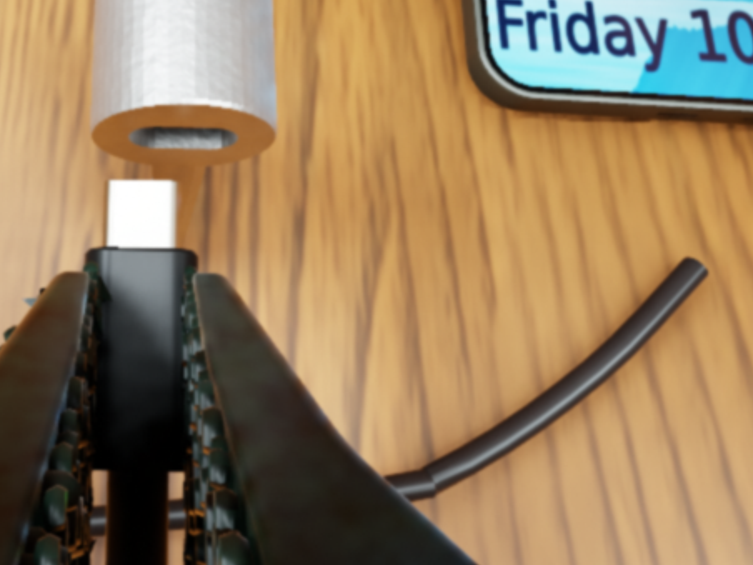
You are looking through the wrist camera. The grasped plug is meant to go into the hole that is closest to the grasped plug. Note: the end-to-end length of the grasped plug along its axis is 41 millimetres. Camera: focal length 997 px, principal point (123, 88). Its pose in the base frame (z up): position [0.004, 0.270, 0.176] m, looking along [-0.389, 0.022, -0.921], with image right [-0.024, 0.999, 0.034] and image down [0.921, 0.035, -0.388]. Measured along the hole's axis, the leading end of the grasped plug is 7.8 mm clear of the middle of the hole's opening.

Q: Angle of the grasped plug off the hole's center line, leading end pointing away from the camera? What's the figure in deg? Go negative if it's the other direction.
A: -4
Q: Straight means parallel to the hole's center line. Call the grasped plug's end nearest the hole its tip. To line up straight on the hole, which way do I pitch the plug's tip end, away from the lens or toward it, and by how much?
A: Away from the lens, 4°
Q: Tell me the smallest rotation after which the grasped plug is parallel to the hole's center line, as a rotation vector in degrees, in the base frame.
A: [0, -4, 0]
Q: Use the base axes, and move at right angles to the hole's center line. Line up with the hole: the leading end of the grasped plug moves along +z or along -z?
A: -z
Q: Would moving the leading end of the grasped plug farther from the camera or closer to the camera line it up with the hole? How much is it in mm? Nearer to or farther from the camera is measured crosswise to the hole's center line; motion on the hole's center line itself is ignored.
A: Farther, 7.3 mm
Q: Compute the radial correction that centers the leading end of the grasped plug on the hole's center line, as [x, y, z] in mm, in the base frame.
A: [0.0, 5.0, -7.0]
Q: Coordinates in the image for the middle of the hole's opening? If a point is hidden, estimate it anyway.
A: (183, 138)
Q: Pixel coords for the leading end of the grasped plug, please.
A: (142, 182)
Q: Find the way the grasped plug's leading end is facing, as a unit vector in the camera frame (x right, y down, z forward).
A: [0.02, -0.95, 0.32]
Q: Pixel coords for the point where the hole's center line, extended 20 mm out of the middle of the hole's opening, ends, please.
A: (183, 309)
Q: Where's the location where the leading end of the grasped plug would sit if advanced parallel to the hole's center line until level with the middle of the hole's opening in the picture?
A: (143, 115)
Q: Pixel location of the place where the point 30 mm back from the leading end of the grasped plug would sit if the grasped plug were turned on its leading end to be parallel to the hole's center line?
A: (137, 481)
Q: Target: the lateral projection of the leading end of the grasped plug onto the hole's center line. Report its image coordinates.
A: (183, 202)
